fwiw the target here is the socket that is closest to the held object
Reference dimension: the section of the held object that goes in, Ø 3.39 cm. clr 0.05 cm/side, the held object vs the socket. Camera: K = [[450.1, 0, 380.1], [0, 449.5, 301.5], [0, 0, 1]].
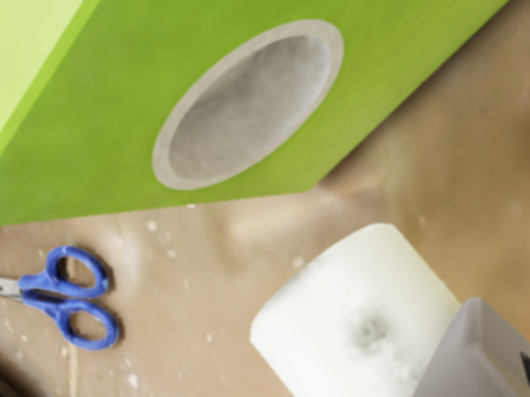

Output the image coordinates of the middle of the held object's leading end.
(320, 278)
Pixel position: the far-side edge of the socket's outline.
(273, 145)
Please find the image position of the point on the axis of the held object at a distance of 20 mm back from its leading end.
(388, 361)
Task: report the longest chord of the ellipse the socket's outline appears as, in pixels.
199 px
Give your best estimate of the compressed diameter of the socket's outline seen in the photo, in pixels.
88 px
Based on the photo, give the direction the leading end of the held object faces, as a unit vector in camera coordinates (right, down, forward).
[-0.64, -0.77, 0.07]
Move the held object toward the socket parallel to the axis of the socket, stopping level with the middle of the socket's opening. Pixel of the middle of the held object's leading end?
(217, 152)
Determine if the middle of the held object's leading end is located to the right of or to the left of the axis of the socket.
left
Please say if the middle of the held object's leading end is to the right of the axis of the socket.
no
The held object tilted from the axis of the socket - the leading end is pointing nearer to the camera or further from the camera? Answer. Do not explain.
further
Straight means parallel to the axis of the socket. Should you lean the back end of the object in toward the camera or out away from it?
away
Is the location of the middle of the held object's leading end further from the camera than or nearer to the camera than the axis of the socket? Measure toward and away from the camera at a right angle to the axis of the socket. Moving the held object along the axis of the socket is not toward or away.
further
